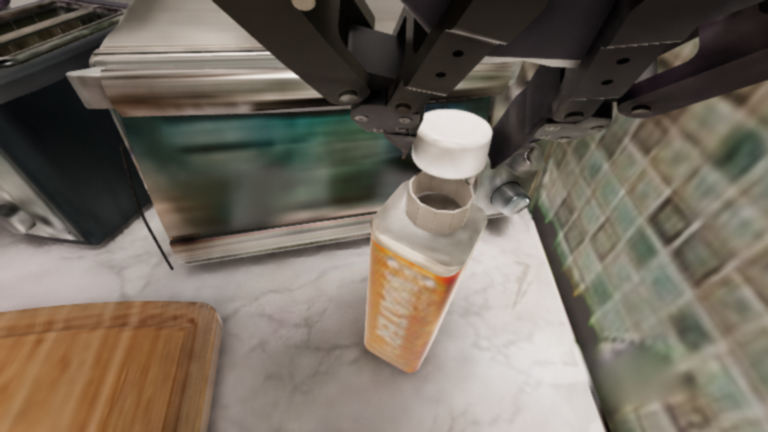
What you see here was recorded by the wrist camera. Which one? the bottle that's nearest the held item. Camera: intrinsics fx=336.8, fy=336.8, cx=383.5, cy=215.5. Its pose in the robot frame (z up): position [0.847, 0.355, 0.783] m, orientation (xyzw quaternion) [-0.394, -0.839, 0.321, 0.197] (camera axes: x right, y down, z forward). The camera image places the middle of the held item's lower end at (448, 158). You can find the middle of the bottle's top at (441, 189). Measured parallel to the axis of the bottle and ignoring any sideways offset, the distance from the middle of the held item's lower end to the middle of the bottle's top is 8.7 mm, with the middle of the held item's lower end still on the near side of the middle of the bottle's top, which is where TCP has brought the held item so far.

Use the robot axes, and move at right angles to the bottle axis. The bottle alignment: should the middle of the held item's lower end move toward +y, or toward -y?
+y

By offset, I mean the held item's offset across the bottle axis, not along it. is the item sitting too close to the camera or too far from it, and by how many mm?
too far from the camera, 18 mm

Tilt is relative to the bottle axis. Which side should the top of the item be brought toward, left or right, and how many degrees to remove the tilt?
Right, 4°

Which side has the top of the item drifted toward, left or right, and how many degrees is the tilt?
Left, 4°
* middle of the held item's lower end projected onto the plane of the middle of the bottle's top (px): (444, 170)

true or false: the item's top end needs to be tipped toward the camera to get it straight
true
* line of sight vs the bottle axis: 50°
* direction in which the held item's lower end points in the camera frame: [-0.03, 0.74, 0.68]

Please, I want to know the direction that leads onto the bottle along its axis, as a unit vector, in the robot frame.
[0.00, 0.00, -1.00]
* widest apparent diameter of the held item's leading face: 74 px
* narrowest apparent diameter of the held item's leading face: 40 px

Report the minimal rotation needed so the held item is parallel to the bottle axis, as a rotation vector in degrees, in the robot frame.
[-4, 1, 0]

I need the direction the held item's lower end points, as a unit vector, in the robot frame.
[0.02, 0.07, -1.00]
